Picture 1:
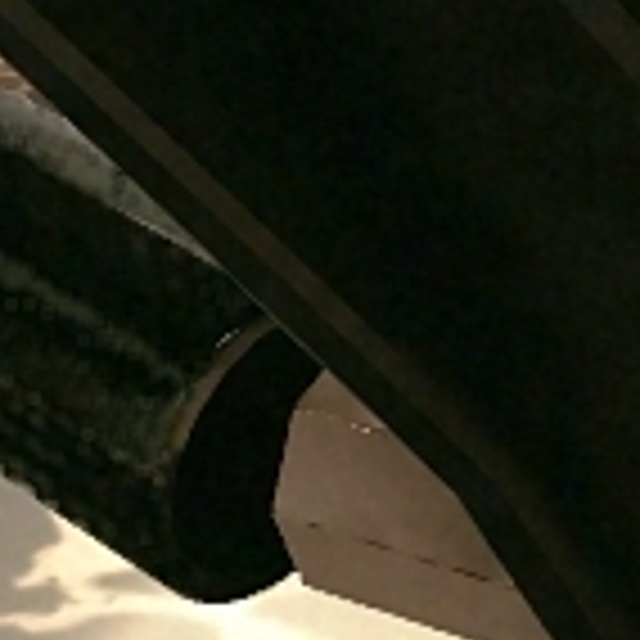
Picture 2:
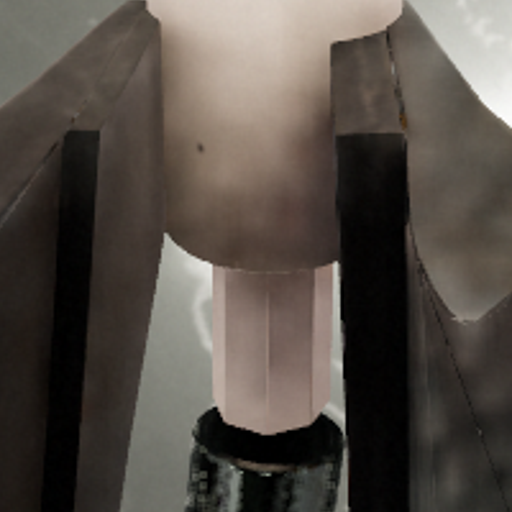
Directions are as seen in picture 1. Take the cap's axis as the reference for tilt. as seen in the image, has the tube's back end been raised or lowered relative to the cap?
it's been raised.
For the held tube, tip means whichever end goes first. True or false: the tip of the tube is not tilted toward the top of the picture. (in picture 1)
True
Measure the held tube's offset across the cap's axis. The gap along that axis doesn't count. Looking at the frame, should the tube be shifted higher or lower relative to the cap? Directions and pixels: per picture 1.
Lower
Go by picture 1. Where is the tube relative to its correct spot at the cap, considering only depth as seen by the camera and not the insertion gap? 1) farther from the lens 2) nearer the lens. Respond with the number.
2
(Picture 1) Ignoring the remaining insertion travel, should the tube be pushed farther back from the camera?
Yes.
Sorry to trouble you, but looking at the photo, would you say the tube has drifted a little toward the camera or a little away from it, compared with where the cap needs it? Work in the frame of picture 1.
toward
